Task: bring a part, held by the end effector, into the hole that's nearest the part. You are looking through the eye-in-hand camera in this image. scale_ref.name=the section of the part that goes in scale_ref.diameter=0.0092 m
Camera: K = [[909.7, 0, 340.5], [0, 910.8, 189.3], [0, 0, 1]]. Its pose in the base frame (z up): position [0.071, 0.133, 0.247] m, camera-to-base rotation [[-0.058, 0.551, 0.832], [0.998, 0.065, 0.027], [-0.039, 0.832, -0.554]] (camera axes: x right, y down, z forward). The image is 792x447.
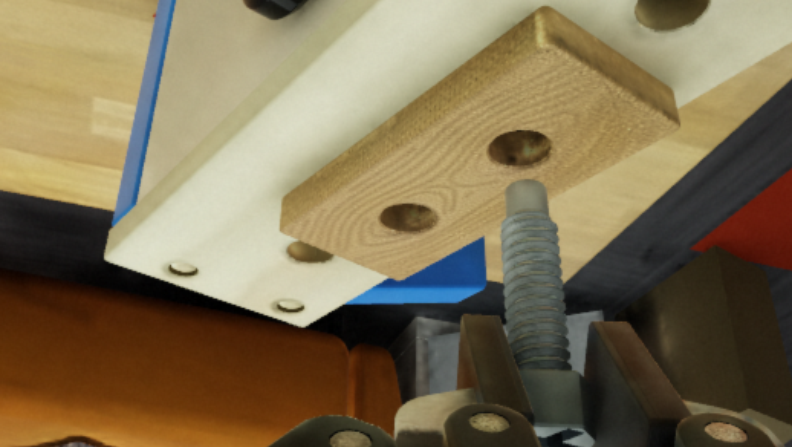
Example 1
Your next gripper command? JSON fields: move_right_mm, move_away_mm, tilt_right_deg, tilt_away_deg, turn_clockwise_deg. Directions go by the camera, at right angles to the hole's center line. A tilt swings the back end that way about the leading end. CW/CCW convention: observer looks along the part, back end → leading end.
{"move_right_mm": -0.4, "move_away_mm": 1.8, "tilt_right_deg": 0, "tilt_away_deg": 0, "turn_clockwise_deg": 0}

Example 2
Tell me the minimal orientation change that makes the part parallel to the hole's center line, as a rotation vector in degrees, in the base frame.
[0, 0, 0]

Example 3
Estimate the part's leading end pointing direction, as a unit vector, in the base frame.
[0.00, 0.00, -1.00]

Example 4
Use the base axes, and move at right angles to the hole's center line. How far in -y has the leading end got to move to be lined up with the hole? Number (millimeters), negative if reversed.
0

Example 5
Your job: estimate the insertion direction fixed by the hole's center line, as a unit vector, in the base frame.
[0.00, 0.00, -1.00]

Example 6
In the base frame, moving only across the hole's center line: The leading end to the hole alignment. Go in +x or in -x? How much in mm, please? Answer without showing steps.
2 mm +x
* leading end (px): (525, 189)
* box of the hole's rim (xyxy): [488, 131, 551, 168]
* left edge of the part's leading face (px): (504, 191)
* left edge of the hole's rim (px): (488, 153)
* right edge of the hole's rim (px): (551, 147)
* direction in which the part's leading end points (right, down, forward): [0.04, -0.83, 0.55]

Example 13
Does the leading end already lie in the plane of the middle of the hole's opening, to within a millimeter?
no
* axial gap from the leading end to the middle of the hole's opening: 11 mm
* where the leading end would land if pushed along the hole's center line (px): (521, 144)
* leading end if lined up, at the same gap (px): (523, 194)
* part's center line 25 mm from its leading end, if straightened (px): (535, 299)
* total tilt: 0 degrees
